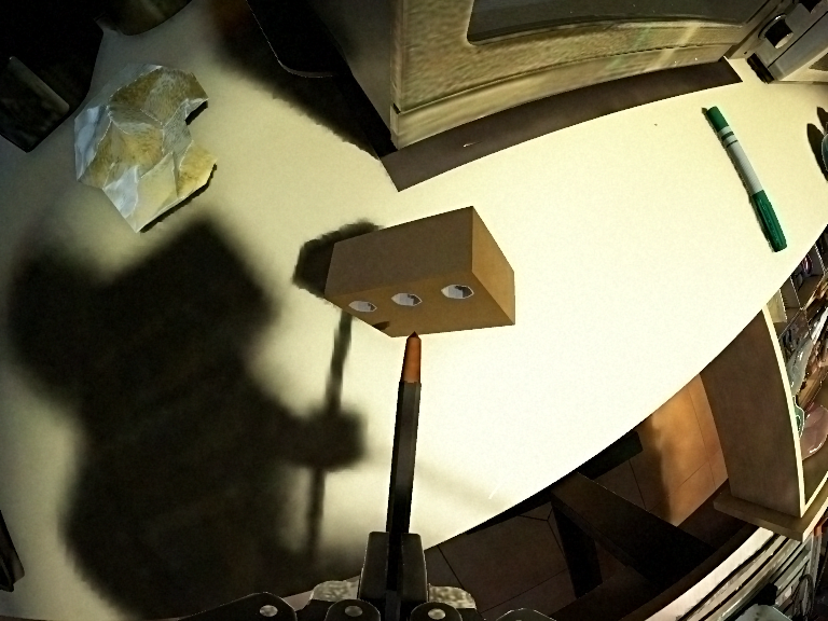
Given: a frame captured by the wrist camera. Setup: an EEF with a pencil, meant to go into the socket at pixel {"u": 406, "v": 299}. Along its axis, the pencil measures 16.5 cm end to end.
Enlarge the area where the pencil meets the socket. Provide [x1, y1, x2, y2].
[350, 270, 490, 410]
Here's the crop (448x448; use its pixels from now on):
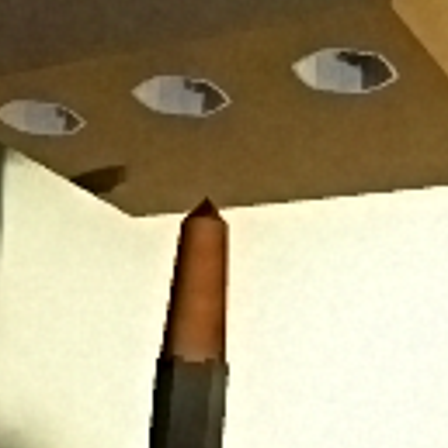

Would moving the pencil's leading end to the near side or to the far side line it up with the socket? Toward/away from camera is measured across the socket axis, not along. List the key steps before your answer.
Leading end at [207, 197], socket at [181, 96]
Gap along the axis ≈ 9.1 mm
Pushed straight in, it lands at [214, 120]
Its miss has a component of 20.4 px to the far side
Scale that way ≈ 3.56 px/mm
Offset = 20.4 / 3.56 = 5.7 mm
Answer: Near side

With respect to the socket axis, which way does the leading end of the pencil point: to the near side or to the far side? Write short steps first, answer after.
Leading end at [207, 197]
20 mm back along its center line: [191, 378]
If it were straight, that would be at [190, 376]
The difference has a component of 2.8 px to the far side
At about 1.66 px/mm, that's 2.8 / 1.66 = 1.7 mm
Its tail end leans asin(1.7 / 20) = 5° that way, so its leading end points to the near side
Answer: Near side

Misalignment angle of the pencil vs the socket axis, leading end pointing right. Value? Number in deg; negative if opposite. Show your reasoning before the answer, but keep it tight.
Leading end at [207, 197]
20 mm back along its center line: [191, 378]
If it were straight, that would be at [190, 376]
The difference has a component of 1.5 px right
At about 9.55 px/mm, that's 1.5 / 9.55 = 0.2 mm
Its tail end leans asin(0.2 / 20) = 1° that way, so its leading end points left
Answer: -1

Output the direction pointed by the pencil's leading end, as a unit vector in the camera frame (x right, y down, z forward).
[0.08, -0.95, 0.30]

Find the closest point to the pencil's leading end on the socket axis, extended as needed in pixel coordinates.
[172, 176]
